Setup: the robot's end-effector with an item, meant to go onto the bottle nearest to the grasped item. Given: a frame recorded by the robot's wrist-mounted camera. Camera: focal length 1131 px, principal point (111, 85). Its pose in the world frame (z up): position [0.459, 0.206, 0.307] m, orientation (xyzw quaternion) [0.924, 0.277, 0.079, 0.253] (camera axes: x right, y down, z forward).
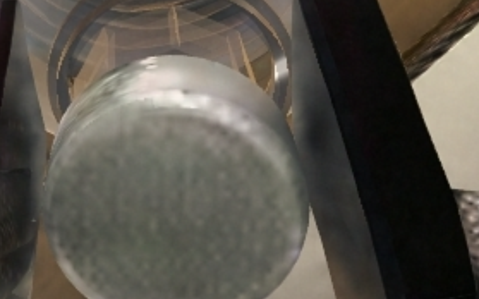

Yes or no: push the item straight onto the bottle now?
No. Swing the item's rear end 6° away from the camera, pivoting on its leading end. Then slide it straight on.
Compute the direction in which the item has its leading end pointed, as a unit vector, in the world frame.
[0.07, -0.08, -0.99]
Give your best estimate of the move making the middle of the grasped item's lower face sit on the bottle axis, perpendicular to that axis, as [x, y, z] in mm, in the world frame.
[-0.2, 0.1, 0.0]
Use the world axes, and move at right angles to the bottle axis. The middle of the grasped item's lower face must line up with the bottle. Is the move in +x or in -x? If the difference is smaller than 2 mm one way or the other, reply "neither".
neither
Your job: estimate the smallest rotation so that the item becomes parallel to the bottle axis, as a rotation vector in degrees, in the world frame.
[4, 4, 0]
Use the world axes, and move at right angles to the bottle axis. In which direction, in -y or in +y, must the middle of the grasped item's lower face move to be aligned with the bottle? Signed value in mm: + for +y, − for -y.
0
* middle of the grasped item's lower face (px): (173, 171)
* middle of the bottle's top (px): (168, 122)
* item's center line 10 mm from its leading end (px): (177, 222)
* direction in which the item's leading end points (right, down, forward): [0.01, -0.42, 0.91]
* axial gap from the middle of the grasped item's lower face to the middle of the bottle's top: 9 mm
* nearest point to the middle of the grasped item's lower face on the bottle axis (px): (172, 169)
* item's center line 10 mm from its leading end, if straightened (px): (179, 231)
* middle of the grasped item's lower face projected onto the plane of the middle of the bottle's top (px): (169, 124)
